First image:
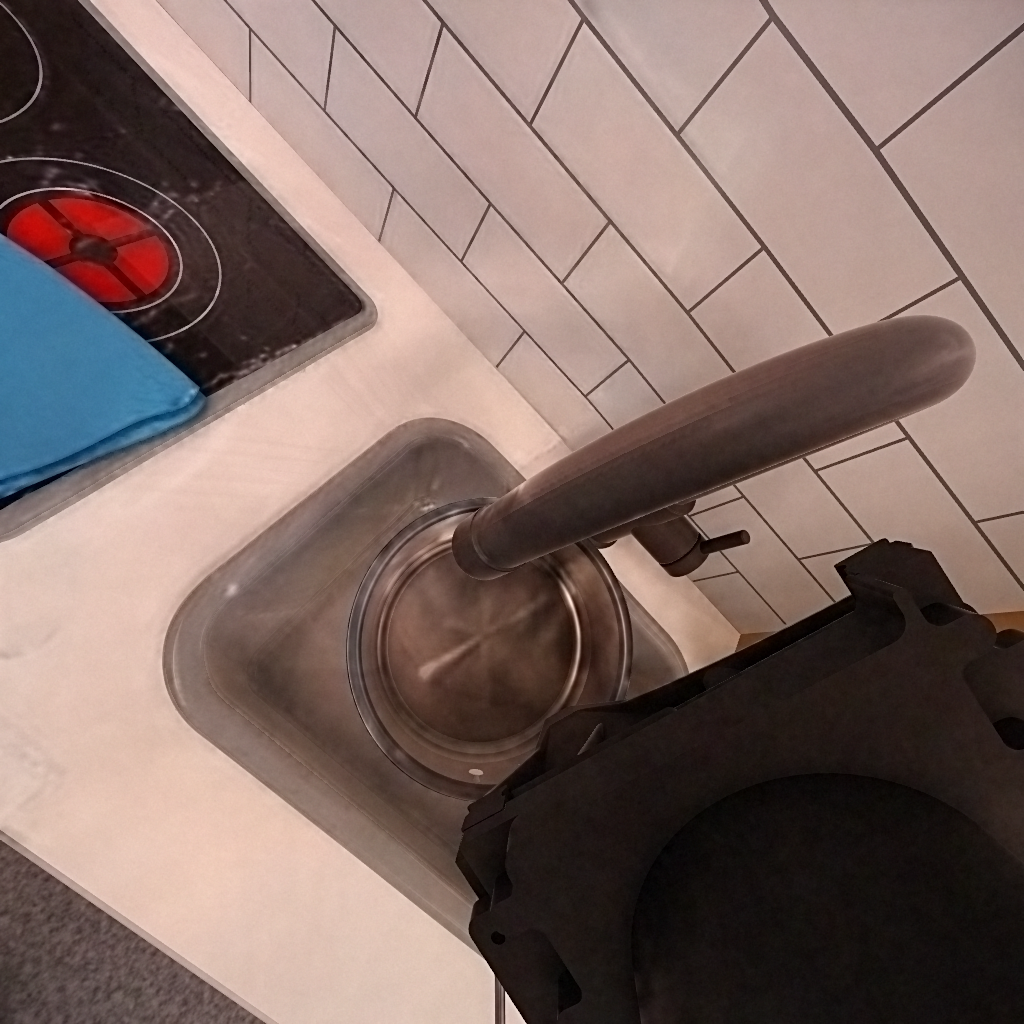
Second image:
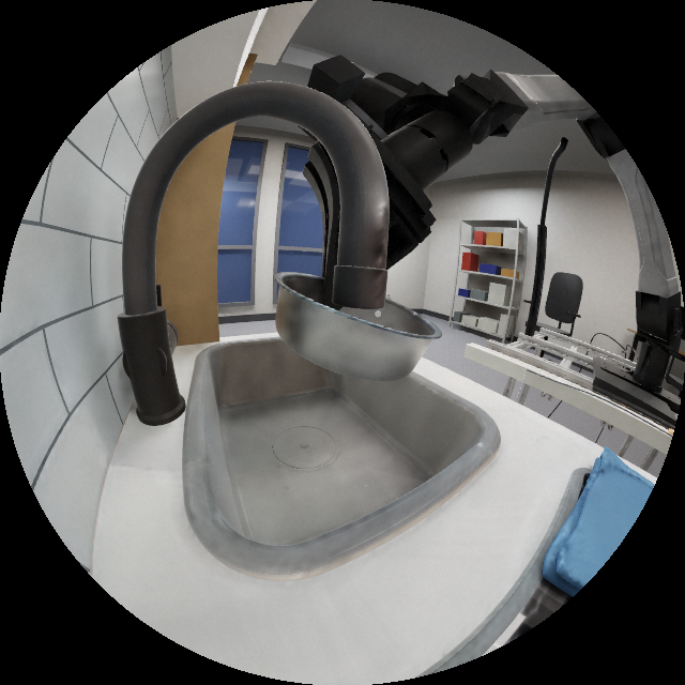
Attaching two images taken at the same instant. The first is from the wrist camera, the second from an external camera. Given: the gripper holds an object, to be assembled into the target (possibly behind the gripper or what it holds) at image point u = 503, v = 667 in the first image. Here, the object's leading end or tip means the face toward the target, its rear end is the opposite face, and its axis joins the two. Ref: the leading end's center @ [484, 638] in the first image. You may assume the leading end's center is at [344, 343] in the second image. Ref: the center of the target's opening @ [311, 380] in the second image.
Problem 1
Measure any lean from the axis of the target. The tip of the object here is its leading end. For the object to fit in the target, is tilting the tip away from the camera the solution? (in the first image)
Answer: No
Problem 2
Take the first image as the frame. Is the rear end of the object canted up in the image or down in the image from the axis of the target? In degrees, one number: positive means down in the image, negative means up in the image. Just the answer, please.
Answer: 1
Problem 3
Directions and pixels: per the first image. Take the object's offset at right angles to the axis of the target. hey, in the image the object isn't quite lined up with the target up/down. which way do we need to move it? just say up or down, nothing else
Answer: down
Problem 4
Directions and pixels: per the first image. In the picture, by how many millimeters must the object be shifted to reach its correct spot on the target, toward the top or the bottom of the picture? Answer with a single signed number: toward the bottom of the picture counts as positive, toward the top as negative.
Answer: +13 mm
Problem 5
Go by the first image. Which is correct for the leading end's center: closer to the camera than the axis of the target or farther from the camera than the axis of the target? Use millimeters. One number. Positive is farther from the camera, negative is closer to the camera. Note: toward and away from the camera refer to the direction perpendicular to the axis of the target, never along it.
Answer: -27
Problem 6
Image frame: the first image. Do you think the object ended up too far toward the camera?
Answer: Yes
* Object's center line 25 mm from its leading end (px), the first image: [497, 635]
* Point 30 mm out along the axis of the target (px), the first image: [535, 666]
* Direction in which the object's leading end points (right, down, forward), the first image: [-0.25, 0.29, 0.92]
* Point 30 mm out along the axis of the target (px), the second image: [312, 342]
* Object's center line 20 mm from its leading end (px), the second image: [355, 313]
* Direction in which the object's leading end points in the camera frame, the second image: [-0.31, 0.88, 0.35]
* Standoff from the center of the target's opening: 37 mm
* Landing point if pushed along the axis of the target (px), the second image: [340, 396]
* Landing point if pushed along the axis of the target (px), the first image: [450, 643]
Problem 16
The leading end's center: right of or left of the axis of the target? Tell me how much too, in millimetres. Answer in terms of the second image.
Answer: Right, 21 mm
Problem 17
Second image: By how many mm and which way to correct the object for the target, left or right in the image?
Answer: 21 mm left
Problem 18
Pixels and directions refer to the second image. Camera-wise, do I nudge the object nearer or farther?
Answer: farther
